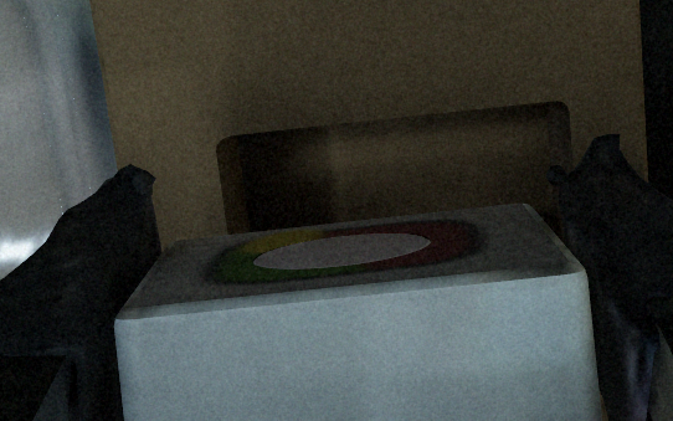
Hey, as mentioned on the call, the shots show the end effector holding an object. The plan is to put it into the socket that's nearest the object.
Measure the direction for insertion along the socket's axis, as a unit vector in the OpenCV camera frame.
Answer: [-0.02, -0.28, 0.96]
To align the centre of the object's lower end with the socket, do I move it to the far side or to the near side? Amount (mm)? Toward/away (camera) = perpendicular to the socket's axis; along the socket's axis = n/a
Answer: near side, 2.1 mm
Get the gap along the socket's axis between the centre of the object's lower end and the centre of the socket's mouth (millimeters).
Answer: 20.6 mm
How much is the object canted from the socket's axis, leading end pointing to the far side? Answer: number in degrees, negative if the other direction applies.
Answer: 15
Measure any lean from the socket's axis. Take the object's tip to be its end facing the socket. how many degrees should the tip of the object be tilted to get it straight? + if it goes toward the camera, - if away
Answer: +15°
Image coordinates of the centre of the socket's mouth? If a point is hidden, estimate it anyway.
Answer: [401, 216]
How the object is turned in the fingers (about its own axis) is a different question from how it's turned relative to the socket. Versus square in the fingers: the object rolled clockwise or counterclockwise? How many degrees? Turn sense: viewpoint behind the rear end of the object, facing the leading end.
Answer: counterclockwise, 3°
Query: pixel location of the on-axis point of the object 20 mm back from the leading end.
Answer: [358, 374]
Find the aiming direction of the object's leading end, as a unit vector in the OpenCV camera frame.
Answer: [-0.01, -0.02, 1.00]
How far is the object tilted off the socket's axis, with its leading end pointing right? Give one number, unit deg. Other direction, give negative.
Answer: 0
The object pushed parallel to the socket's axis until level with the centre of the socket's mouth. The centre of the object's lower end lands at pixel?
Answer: [357, 235]
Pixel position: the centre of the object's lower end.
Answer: [359, 321]
